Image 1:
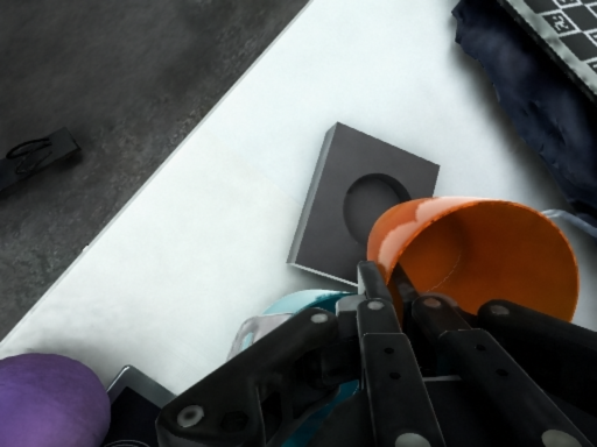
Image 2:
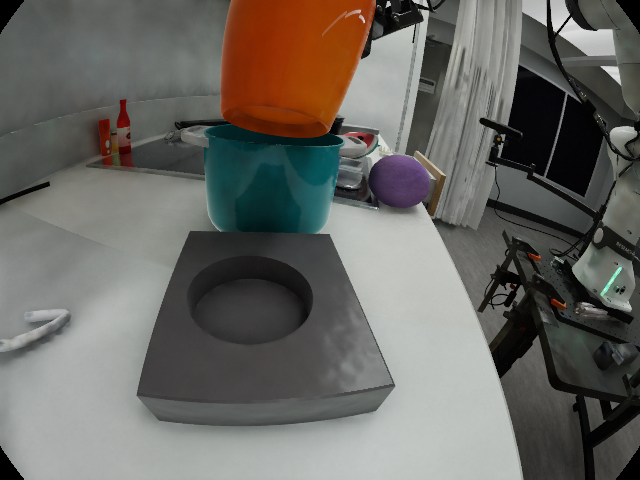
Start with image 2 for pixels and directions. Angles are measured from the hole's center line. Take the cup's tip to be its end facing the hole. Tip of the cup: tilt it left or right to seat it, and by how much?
Right by 5°

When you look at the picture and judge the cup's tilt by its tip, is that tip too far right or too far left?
The tip is too far left.

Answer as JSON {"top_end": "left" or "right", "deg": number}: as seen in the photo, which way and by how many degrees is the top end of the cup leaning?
{"top_end": "right", "deg": 5}

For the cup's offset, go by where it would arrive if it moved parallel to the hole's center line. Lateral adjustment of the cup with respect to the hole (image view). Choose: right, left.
Left

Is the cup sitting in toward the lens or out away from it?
out

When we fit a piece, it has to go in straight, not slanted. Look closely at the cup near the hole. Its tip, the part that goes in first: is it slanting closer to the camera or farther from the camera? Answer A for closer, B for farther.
A
